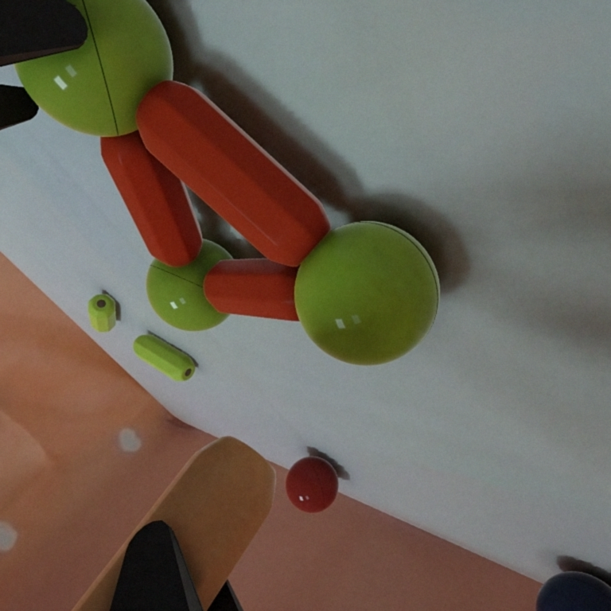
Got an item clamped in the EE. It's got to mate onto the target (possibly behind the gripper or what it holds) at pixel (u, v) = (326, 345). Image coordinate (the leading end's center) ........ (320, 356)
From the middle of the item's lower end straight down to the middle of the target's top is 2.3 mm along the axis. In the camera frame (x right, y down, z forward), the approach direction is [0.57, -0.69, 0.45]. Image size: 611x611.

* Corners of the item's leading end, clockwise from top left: (271, 337), (304, 313), (377, 377), (334, 391)
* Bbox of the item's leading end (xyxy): [271, 313, 377, 391]
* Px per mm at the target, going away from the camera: 1.9
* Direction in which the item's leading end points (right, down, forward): [0.54, -0.69, 0.48]
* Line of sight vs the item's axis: 65°
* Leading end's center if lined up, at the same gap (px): (321, 353)
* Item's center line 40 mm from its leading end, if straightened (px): (204, 512)
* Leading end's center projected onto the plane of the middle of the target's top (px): (326, 348)
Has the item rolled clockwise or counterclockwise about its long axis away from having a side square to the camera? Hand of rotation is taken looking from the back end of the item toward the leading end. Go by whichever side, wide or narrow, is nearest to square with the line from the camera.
Clockwise
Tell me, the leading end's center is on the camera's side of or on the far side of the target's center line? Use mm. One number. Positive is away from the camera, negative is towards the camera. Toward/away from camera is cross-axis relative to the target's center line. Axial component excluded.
1.6
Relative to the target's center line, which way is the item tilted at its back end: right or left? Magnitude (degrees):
Right, 1°
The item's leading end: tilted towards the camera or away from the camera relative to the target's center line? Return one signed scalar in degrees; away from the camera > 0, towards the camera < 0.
1
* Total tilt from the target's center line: 2°
